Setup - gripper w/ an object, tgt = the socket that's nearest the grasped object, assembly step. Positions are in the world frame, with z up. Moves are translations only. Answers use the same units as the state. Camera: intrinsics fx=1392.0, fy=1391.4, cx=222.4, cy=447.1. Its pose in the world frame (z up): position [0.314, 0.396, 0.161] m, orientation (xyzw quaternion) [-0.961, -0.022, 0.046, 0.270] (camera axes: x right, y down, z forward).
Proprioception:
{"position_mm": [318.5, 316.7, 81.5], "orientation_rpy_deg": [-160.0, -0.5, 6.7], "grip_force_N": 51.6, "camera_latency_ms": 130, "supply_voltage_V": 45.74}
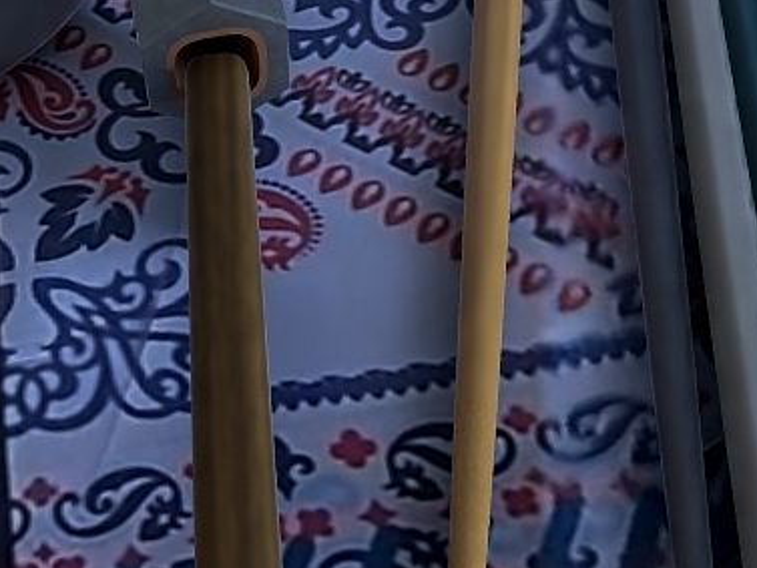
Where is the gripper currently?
[318.5, 316.7, 81.5]
